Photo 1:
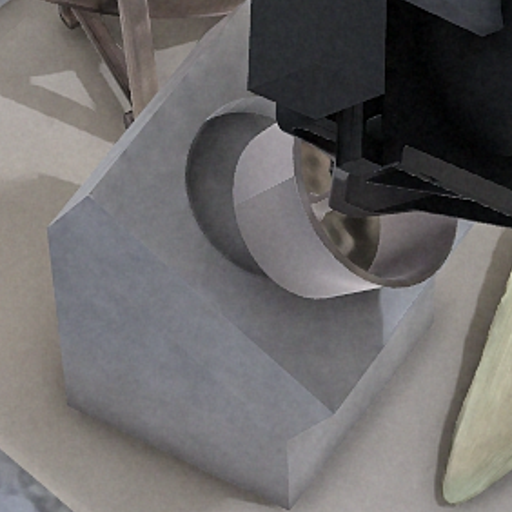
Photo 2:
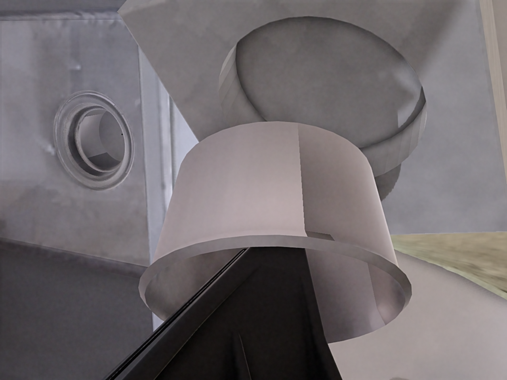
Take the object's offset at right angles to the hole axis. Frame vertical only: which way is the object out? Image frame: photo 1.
Toward the bottom

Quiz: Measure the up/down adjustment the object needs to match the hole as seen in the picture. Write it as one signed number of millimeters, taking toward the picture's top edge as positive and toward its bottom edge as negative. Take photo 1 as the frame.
+15 mm

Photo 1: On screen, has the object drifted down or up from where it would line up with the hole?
Down

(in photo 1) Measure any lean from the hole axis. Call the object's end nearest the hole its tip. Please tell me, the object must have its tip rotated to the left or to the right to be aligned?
To the right.
